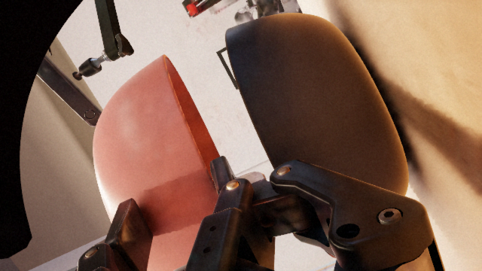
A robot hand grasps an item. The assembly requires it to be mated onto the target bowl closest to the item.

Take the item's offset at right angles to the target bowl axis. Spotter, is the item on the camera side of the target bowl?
Yes
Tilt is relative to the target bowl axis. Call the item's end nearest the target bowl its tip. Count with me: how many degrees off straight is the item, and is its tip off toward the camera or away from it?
16 degrees, away from the camera.
